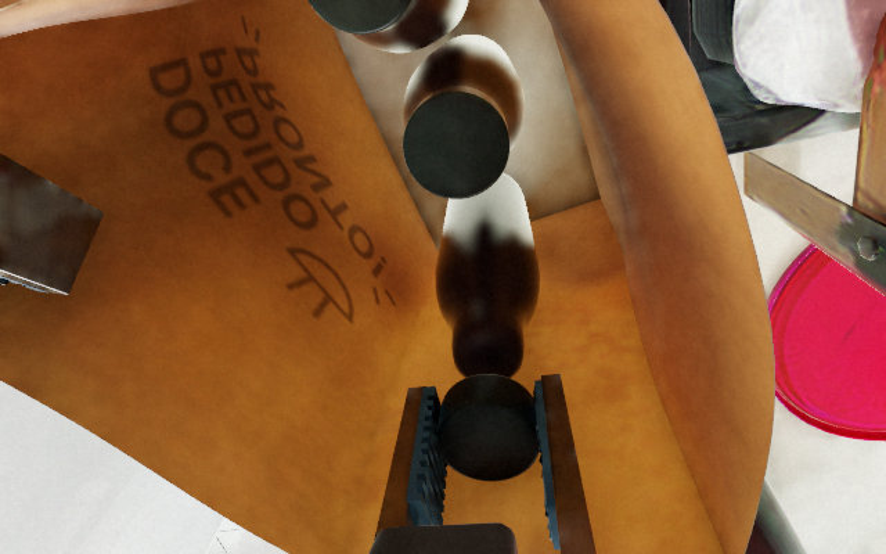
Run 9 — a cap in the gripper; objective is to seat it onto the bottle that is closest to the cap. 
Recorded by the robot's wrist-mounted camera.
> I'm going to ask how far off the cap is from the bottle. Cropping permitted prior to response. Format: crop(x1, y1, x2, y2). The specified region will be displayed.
crop(420, 330, 580, 490)
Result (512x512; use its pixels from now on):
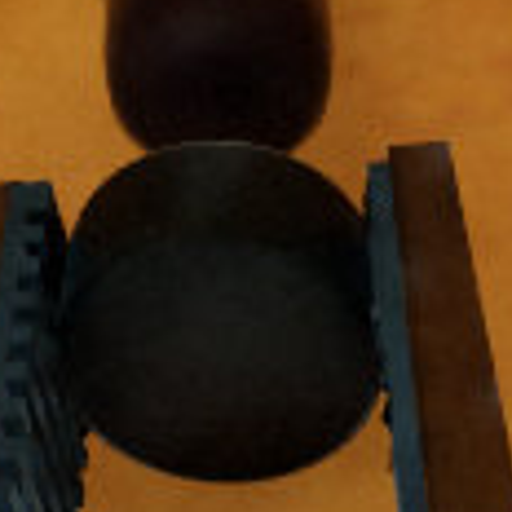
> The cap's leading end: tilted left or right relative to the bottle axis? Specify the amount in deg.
2° right
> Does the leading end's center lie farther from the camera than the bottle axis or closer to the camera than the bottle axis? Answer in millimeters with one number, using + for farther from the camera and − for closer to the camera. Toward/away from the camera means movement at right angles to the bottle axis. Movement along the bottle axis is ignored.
4.5
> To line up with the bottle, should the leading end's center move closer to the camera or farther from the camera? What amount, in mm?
4.5 mm closer
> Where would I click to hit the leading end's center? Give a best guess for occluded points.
[221, 262]
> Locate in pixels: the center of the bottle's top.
[219, 105]
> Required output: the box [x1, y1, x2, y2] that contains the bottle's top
[125, 26, 313, 179]
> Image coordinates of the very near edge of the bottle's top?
[217, 25]
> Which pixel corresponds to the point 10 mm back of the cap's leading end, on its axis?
[219, 332]
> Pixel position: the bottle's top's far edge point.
[220, 180]
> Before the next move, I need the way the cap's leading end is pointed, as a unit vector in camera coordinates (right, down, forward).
[0.10, -0.44, 0.89]
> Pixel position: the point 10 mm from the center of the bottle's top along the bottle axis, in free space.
[219, 160]
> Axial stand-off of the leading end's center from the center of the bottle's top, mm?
21.0 mm
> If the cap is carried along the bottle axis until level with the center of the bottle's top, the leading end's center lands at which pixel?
[219, 137]
